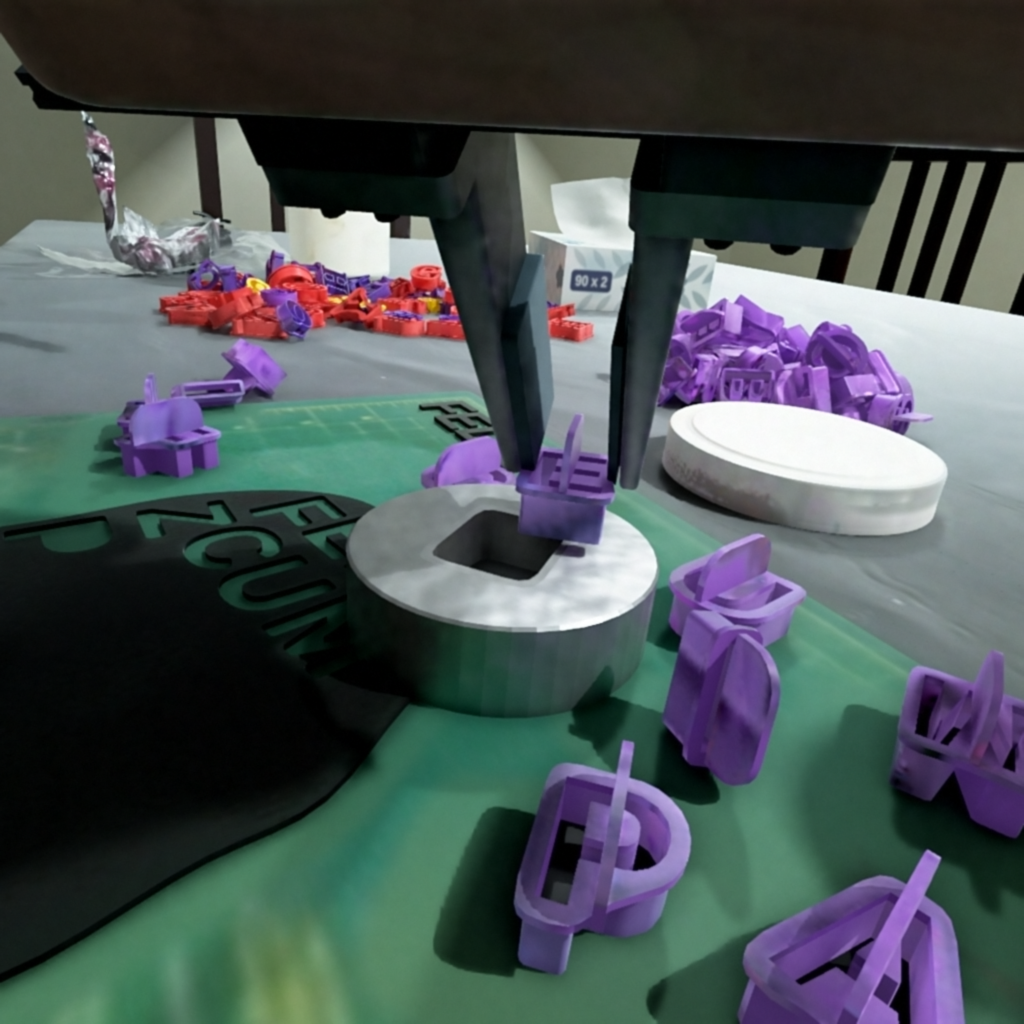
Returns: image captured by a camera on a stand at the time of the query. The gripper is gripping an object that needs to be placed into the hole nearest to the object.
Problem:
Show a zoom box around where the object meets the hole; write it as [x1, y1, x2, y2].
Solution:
[400, 340, 780, 720]
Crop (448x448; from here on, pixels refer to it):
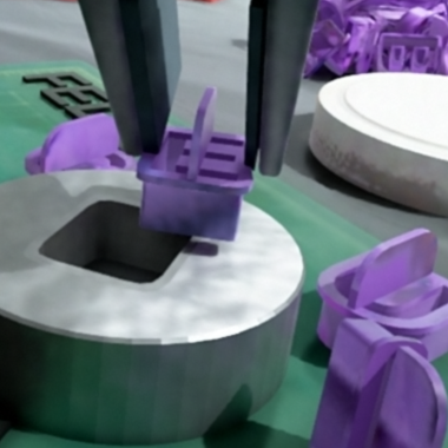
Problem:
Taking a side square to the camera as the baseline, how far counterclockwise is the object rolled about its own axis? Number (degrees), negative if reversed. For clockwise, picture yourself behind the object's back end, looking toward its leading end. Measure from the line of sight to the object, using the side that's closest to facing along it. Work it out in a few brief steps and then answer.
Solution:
Across its leading end, its midline runs from (149, 201) to (241, 215)
Square to the camera, that would run from (148, 203) to (241, 213)
So it's rolled about 5° clockwise
Answer: -5
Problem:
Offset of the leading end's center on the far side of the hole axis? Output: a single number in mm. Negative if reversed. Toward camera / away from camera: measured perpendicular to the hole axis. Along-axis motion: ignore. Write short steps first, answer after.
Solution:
Leading end at (195, 208), hole at (122, 237)
Gap along the axis ≈ 3.8 mm
Pushed straight in, it lands at (192, 226)
Its miss has a component of 19.2 px to the far side
Scale that way ≈ 2.26 px/mm
Offset = 19.2 / 2.26 = 8.5 mm
Answer: +8.5
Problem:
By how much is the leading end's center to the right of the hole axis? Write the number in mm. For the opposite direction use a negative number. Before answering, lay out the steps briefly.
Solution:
Leading end at (195, 208), hole at (122, 237)
Gap along the axis ≈ 3.8 mm
Pushed straight in, it lands at (192, 226)
Its miss has a component of 68.3 px right
Scale that way ≈ 5.15 px/mm
Offset = 68.3 / 5.15 = 13.3 mm
Answer: +13.3
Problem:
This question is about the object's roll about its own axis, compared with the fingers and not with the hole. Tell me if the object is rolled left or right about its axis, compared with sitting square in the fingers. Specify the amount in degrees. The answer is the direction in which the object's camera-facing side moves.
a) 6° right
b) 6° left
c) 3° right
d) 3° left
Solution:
c
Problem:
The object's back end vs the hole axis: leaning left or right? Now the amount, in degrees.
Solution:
left, 1°
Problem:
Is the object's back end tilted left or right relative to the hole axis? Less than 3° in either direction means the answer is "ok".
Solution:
ok
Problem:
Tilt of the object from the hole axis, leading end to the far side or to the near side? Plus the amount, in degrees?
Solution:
far side, 1°
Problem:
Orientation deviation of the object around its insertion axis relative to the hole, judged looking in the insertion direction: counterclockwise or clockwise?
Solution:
counterclockwise
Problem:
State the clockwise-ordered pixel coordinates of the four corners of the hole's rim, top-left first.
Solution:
(29, 253), (99, 196), (206, 223), (151, 288)
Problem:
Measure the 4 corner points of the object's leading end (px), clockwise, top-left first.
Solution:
(159, 179), (246, 191), (235, 242), (137, 227)
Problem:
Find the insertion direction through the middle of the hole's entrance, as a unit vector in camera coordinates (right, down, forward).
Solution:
[-0.08, 0.91, 0.41]
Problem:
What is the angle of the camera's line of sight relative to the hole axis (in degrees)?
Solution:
63°
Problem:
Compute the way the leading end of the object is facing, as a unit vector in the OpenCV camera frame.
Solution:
[-0.07, 0.90, 0.42]
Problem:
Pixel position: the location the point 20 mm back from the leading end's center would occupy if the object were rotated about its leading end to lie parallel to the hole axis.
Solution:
(207, 111)
